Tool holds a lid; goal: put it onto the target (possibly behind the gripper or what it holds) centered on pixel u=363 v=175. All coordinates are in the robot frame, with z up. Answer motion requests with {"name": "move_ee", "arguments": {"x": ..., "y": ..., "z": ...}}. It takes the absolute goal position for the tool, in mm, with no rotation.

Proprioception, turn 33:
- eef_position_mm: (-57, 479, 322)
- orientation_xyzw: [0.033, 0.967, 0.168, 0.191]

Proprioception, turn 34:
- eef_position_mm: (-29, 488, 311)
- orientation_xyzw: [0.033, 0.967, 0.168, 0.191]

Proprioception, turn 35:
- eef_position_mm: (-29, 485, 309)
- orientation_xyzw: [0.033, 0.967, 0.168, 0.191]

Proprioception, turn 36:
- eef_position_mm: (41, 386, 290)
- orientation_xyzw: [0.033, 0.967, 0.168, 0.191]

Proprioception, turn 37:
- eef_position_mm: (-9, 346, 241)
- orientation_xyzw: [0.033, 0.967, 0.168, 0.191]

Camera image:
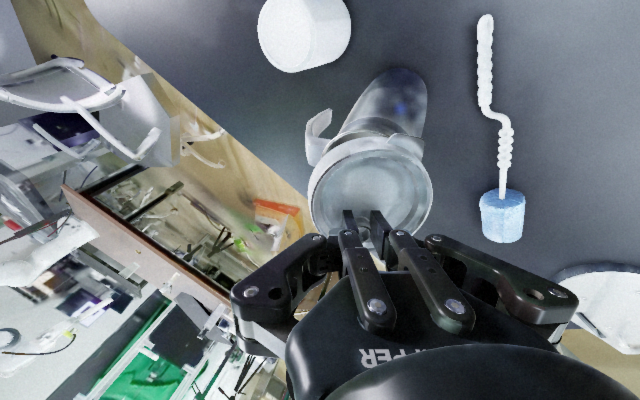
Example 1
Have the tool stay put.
{"name": "move_ee", "arguments": {"x": -9, "y": 346, "z": 241}}
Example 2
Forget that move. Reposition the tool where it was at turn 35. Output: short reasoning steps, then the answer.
Now at (-9, 346, 241)
Move by (-20, 139, 68)
x: -9 - 20 = -29
y: 346 + 139 = 485
z: 241 + 68 = 309
So: {"name": "move_ee", "arguments": {"x": -29, "y": 485, "z": 309}}
